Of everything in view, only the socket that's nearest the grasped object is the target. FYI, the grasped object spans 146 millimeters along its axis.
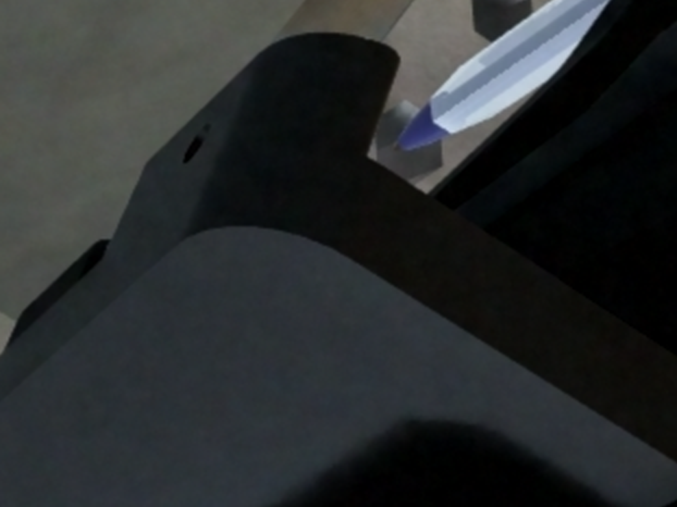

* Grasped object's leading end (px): (396, 148)
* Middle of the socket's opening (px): (408, 143)
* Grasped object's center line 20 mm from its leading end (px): (478, 90)
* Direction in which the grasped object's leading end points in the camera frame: [-0.53, 0.35, 0.77]

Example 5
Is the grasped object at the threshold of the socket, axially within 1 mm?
Yes
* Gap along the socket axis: 0.2 mm
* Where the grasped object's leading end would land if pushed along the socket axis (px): (395, 148)
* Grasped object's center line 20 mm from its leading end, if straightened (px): (480, 112)

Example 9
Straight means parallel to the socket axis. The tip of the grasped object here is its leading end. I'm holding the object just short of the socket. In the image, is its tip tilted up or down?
Down

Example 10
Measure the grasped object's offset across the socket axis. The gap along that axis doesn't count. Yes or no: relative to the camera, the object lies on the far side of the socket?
No

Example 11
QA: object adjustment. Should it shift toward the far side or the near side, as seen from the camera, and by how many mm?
Far side, 2.2 mm

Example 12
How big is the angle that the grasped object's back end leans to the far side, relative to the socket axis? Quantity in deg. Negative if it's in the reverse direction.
3

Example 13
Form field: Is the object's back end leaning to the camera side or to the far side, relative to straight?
The back end leans 3° to the far side.
